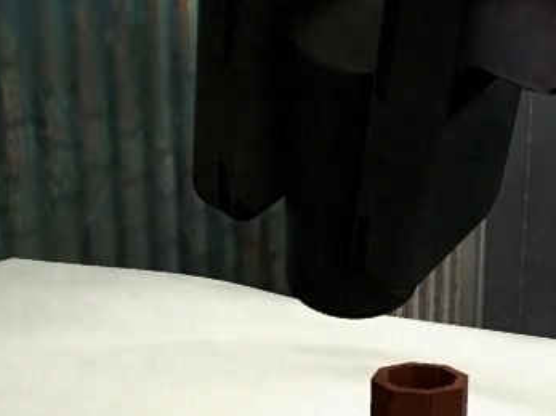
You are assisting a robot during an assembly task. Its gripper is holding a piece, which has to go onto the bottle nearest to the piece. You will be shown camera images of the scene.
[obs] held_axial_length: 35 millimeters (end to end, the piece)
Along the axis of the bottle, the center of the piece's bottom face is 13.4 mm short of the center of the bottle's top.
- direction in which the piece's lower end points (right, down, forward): [-0.10, 0.70, 0.71]
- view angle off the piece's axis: 47°
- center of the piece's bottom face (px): x=351, y=273
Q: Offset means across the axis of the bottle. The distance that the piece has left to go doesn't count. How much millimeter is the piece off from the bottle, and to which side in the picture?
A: 8.9 mm to the left
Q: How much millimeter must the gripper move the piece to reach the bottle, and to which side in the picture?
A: 8.9 mm to the right
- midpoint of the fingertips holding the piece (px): x=349, y=199
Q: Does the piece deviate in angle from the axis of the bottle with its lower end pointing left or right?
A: left
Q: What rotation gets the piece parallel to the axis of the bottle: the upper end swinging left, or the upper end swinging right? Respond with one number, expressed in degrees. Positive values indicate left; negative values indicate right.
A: +3
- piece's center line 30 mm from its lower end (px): x=365, y=67
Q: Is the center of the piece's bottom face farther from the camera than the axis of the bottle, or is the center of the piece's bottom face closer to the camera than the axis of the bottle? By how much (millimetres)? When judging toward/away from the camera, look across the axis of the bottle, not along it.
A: farther, 0.6 mm
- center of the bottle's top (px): x=420, y=377
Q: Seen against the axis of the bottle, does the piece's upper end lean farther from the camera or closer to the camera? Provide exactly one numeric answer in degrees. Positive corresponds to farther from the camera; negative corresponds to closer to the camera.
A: -29
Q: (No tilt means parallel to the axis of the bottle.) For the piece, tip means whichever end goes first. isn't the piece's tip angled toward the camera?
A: no
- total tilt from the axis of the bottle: 29°
